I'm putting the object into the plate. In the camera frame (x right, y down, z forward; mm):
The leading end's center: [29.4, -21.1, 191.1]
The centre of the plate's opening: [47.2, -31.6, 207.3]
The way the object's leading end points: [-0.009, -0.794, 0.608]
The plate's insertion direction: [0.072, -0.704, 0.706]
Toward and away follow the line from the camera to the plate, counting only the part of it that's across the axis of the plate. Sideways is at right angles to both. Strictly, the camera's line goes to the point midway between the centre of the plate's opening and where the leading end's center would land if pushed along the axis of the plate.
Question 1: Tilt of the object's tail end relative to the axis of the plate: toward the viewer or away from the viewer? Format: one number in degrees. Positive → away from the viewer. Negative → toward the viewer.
8
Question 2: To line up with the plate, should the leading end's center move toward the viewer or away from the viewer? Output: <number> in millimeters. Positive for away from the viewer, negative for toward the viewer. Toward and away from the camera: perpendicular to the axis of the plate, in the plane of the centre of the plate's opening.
7.4
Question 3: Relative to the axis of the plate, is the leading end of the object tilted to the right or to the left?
left
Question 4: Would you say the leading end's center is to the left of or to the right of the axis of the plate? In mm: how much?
left, 15.1 mm
